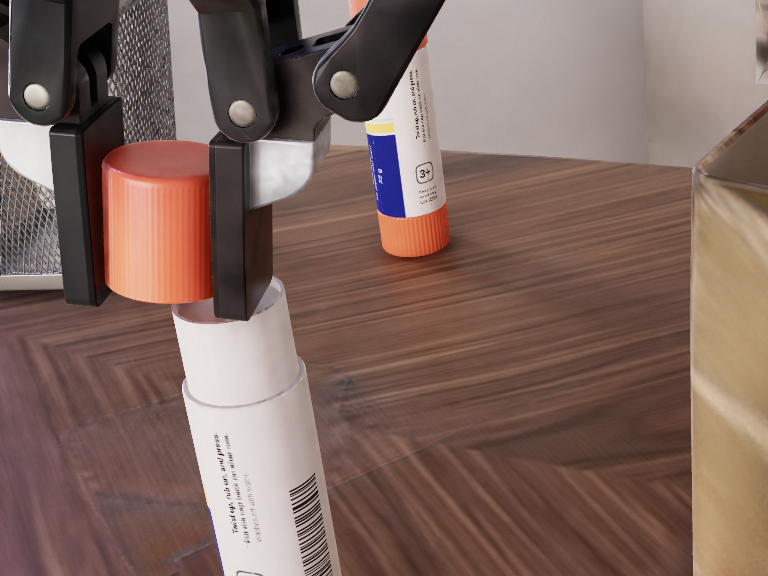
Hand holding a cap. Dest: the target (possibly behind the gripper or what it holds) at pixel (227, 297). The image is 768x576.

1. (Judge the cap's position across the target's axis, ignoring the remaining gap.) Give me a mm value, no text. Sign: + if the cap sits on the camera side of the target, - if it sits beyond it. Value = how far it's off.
1.4

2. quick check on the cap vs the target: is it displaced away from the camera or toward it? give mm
toward the camera, 1.4 mm

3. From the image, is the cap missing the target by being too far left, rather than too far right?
Yes

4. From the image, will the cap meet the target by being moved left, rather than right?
No

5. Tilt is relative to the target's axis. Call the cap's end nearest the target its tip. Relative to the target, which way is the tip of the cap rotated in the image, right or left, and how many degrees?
Left, 11 degrees

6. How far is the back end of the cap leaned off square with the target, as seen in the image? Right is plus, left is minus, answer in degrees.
11°

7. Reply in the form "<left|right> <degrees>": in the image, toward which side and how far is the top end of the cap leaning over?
right 11
